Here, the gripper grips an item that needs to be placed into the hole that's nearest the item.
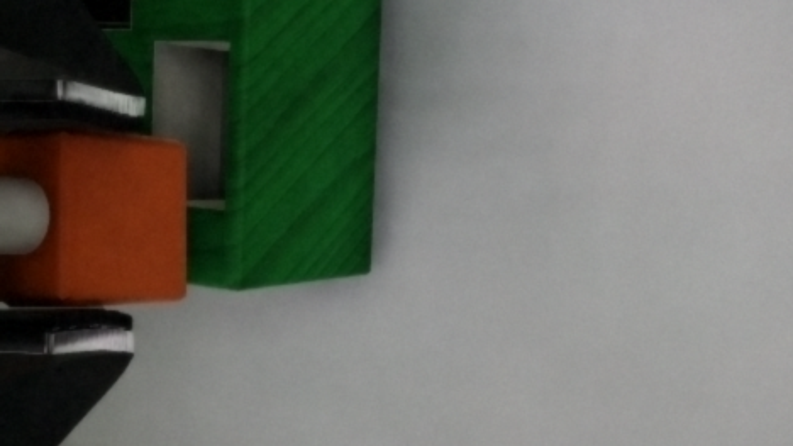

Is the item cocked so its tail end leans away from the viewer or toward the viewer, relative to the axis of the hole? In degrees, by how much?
1.2° toward
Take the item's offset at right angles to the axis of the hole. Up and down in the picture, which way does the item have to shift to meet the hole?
Up
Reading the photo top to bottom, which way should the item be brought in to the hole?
Toward the top
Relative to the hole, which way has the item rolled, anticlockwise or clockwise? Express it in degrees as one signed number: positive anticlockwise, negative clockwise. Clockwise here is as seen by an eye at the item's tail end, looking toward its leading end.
6.5
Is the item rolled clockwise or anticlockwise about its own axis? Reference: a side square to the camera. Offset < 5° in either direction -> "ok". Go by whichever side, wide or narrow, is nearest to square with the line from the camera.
ok
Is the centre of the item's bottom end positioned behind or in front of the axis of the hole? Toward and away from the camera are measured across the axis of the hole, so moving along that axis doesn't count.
in front
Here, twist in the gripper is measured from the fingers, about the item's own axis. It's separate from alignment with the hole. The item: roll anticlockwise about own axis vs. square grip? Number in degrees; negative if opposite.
3.5
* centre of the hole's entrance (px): (185,124)
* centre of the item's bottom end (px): (160,222)
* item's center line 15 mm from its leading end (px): (79,219)
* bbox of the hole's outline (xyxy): [145, 38, 227, 212]
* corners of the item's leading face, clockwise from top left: (129,149), (193,143), (193,299), (128,299)
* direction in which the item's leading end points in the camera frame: [0.45, 0.03, 0.89]
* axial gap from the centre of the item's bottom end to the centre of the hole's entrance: 9 mm
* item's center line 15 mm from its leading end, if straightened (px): (78,227)
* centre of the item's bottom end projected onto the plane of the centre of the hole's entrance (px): (202,220)
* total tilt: 4.5°
